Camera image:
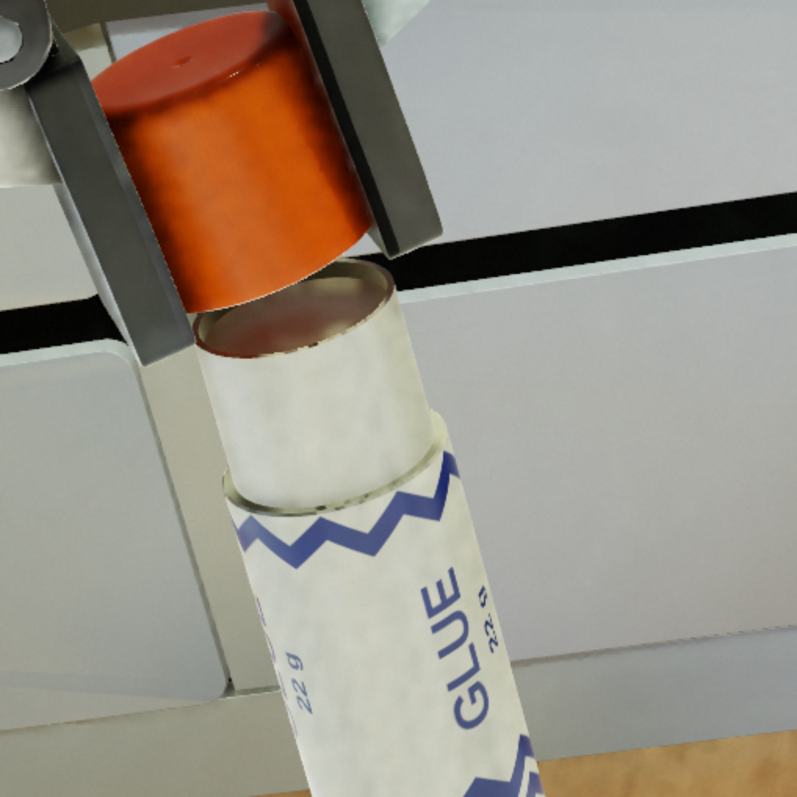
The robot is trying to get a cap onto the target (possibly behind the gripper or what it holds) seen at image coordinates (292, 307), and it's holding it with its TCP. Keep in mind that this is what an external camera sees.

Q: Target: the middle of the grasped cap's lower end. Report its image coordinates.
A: (263, 254)
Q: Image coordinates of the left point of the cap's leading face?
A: (150, 299)
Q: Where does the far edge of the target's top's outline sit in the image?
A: (281, 266)
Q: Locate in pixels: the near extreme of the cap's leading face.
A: (272, 293)
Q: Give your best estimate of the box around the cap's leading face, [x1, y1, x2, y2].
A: [150, 196, 375, 314]
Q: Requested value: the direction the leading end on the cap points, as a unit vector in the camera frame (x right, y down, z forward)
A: [0.34, 0.88, 0.32]
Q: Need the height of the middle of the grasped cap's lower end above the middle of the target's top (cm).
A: 0.64
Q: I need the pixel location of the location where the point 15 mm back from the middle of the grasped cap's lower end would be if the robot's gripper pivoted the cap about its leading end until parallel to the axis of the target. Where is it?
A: (229, 134)
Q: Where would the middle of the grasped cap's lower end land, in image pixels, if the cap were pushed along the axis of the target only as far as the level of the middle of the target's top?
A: (277, 304)
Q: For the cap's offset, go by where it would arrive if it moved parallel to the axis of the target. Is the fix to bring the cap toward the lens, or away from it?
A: Toward the lens, 2.0 mm.
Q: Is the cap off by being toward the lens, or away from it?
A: Away from the lens, 2.0 mm.
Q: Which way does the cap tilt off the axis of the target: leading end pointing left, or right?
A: Right
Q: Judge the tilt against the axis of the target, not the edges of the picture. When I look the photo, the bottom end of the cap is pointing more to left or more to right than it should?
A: right
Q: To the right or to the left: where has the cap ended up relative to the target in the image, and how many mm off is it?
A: To the left, 1.6 mm
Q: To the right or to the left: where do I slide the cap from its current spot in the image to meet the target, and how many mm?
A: To the right, 1.6 mm
